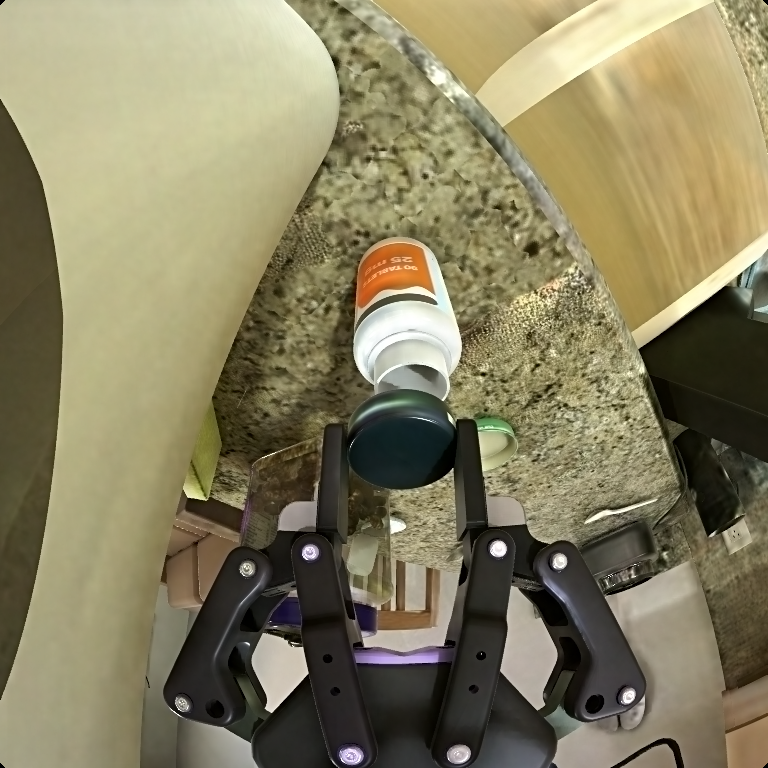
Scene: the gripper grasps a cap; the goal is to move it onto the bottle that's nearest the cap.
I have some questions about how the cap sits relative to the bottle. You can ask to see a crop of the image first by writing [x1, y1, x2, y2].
[320, 310, 500, 490]
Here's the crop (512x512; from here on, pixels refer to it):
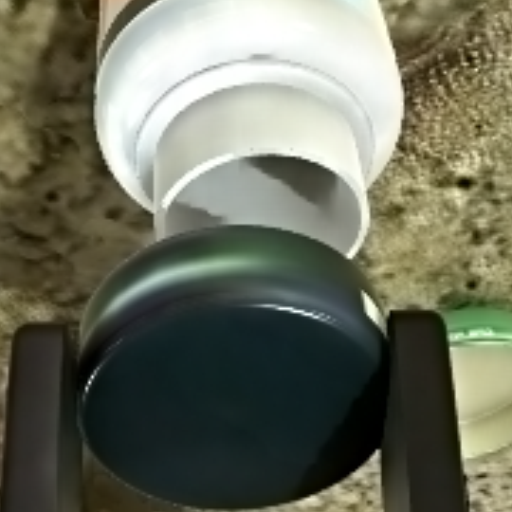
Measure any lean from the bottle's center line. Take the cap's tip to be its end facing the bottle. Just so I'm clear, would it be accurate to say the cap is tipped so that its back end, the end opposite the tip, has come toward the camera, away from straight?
Yes
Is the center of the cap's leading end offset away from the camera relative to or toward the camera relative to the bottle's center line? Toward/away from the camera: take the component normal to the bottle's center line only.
toward
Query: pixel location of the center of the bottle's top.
(262, 228)
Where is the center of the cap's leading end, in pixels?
(233, 343)
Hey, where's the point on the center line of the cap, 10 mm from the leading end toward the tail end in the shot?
(237, 399)
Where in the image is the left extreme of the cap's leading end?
(81, 355)
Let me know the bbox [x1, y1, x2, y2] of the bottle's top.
[155, 148, 370, 297]
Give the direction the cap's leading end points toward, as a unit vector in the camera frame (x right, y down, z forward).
[-0.01, -0.61, 0.79]
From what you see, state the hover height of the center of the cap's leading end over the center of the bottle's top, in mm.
22 mm
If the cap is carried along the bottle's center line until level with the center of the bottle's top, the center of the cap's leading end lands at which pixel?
(224, 219)
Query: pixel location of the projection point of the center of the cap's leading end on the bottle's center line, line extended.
(276, 350)
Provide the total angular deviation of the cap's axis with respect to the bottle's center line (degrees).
8°
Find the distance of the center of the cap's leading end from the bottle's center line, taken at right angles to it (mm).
6 mm
